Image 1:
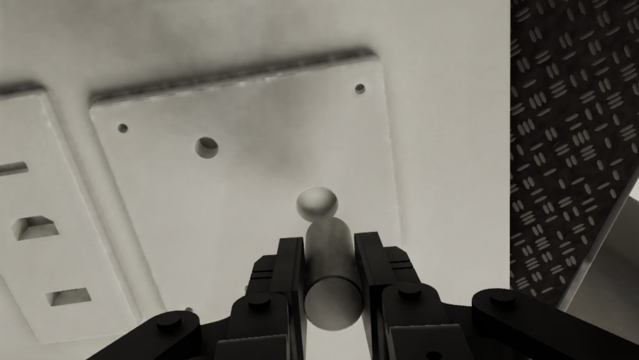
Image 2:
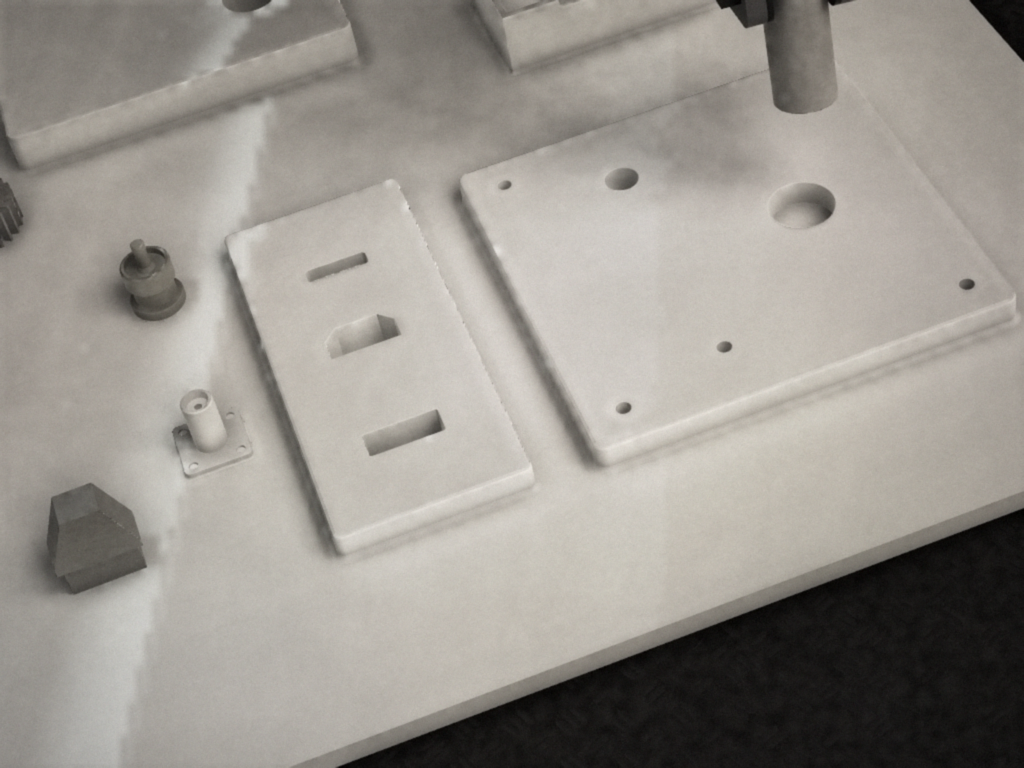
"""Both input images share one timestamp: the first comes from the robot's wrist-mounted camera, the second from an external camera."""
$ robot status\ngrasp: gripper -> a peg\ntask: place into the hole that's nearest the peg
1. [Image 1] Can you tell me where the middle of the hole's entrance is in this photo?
(316, 204)

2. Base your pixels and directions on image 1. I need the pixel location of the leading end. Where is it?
(328, 237)

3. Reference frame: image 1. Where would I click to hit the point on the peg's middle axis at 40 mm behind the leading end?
(332, 288)

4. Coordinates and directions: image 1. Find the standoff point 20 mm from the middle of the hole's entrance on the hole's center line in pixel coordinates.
(317, 231)

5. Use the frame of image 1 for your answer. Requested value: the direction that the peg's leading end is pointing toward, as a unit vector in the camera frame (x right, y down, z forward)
[-0.01, -0.25, 0.97]

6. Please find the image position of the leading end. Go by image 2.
(806, 99)

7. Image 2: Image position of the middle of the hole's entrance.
(801, 204)

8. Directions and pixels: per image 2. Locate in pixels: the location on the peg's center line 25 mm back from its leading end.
(794, 7)

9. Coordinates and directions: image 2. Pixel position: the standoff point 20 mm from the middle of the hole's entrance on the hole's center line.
(797, 146)

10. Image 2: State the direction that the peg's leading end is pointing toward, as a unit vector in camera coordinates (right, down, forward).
[0.19, 0.82, 0.55]

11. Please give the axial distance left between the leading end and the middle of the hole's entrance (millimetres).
30.6 mm

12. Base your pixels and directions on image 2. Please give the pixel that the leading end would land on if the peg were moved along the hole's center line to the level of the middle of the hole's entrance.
(811, 190)

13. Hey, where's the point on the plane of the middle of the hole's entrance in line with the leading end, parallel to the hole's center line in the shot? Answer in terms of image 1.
(326, 195)

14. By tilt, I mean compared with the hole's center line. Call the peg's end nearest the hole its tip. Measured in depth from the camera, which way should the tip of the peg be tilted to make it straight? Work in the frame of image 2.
Away from the camera

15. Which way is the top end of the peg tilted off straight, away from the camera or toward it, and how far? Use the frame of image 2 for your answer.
Away from the camera, 13 degrees

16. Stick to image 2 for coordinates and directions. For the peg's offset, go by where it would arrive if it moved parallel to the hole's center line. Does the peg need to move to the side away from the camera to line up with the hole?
No

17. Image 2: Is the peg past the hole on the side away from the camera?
Yes

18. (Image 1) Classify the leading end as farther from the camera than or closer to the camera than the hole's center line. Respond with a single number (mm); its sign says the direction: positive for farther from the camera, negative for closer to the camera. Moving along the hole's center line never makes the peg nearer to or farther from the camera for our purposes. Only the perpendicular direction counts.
-4.2

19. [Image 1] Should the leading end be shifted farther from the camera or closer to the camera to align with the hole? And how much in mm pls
Farther, 4.2 mm

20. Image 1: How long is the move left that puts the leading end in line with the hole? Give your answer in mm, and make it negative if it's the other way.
+4.1

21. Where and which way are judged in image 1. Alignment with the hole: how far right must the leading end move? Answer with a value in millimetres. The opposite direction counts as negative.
-4.1
